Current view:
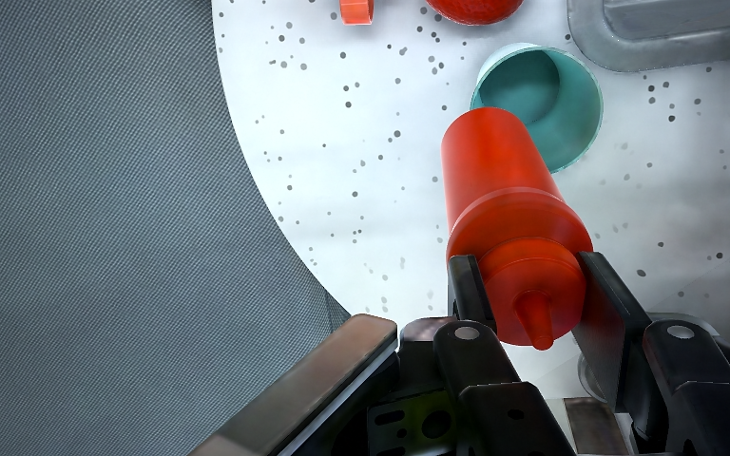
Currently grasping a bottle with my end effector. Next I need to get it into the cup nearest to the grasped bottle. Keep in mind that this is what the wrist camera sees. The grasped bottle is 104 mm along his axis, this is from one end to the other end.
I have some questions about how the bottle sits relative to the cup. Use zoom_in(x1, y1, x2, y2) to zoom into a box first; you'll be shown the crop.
zoom_in(280, 0, 670, 390)
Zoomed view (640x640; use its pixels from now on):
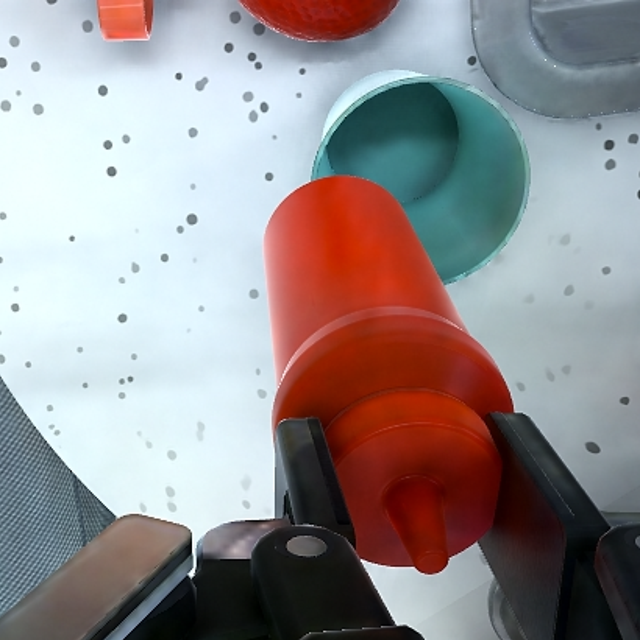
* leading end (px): x=335, y=241
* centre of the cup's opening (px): x=419, y=187
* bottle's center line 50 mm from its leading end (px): x=370, y=359
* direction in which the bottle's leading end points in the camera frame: [0.03, -0.52, 0.86]
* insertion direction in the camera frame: [0.12, -0.36, 0.93]

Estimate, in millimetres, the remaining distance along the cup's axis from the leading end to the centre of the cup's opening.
Hard to tell when looking along the axis: roughly 6 to 33 mm. A side view would settle it.
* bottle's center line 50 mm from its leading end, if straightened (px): x=348, y=312

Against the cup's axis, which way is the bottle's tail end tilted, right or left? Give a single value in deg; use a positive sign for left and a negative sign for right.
-5

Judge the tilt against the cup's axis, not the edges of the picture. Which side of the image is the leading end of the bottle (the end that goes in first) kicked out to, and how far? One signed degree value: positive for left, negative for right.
5°

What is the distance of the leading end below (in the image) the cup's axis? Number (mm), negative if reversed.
8.7

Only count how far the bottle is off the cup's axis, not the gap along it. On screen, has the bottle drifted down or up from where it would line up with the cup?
Down

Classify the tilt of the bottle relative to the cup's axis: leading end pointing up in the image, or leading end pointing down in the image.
up

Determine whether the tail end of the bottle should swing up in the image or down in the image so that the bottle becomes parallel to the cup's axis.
up
